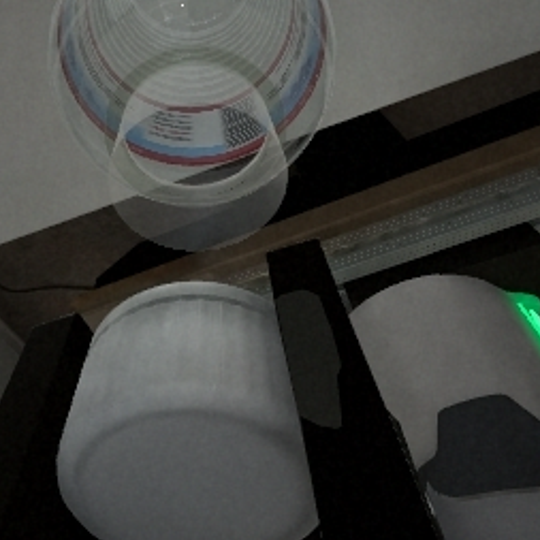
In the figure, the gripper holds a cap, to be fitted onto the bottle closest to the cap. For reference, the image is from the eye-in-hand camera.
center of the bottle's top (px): [196, 137]
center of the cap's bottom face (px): [199, 372]
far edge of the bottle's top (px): [198, 209]
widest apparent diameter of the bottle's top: 184 px
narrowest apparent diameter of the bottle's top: 161 px
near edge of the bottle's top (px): [192, 47]
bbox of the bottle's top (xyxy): [104, 47, 287, 209]
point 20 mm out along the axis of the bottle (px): [200, 215]
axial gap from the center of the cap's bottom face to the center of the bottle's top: 0.0293 m
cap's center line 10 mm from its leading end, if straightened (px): [202, 459]

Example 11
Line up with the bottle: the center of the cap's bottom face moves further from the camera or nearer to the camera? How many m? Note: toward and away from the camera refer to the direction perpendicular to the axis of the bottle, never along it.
nearer, 0.0178 m

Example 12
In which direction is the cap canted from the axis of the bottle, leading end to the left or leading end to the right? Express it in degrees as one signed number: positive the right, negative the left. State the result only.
3

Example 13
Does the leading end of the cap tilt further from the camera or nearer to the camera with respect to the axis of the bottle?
further

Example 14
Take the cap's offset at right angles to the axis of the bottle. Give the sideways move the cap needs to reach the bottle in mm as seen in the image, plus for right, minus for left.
+1.0 mm

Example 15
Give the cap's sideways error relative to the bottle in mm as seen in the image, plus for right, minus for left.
-1.0 mm
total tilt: 10°
